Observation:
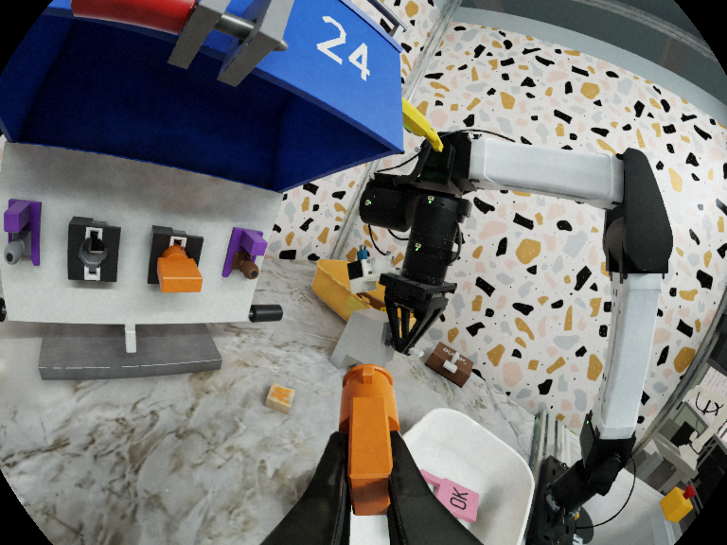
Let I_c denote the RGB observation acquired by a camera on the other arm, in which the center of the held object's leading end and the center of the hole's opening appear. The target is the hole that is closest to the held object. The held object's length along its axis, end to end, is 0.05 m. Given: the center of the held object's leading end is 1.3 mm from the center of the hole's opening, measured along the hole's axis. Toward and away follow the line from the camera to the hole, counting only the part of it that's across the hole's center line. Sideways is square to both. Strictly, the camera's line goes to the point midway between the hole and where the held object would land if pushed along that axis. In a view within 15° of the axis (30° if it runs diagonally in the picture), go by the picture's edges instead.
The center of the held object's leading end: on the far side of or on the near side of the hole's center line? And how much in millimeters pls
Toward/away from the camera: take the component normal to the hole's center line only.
Unclear from this view: somewhere between 0.0 mm and 13.0 mm to the far side. I'd look again from closer, or from another side.
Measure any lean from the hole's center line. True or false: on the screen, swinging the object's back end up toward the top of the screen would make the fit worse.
False
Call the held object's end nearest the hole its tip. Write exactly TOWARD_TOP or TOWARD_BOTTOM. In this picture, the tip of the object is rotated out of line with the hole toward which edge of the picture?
TOWARD_TOP
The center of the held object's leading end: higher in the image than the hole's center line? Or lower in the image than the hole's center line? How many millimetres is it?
0.0 mm
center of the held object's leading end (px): [391, 341]
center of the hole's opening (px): [389, 340]
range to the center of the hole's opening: 39.6 cm
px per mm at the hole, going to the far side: 0.3
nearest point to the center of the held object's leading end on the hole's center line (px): [389, 340]
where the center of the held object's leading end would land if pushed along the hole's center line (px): [390, 340]
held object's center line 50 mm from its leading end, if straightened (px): [422, 353]
